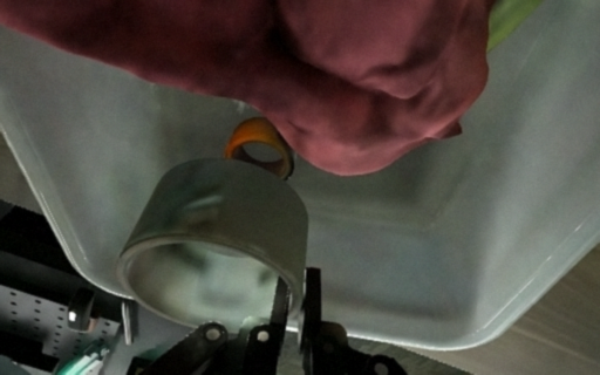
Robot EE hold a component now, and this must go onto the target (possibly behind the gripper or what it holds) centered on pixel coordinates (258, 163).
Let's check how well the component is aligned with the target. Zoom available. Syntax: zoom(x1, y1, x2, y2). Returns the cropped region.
zoom(130, 70, 390, 330)
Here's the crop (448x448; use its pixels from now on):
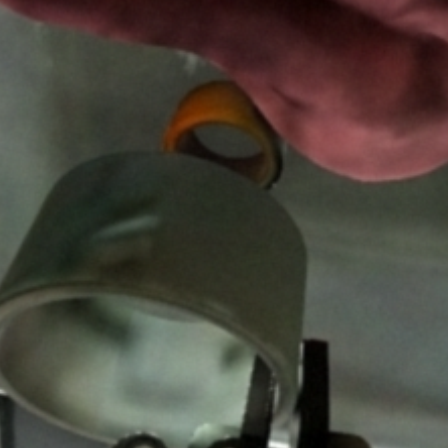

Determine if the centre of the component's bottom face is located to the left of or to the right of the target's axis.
Left

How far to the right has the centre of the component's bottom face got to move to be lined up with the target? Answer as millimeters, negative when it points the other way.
4.4

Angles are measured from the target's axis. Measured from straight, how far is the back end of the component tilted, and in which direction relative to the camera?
4°, away from the camera

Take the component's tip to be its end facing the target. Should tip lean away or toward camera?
away

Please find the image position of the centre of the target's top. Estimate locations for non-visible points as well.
x=221, y=159

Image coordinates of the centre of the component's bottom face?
x=175, y=254

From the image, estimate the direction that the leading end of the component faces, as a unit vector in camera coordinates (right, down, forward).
[0.08, -0.70, 0.71]

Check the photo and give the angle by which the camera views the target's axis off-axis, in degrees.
38°

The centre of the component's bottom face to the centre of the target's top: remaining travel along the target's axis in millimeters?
54.0 mm

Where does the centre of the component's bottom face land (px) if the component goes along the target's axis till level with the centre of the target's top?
x=211, y=155

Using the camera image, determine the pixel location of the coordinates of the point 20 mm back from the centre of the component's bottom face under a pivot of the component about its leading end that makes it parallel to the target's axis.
x=158, y=302
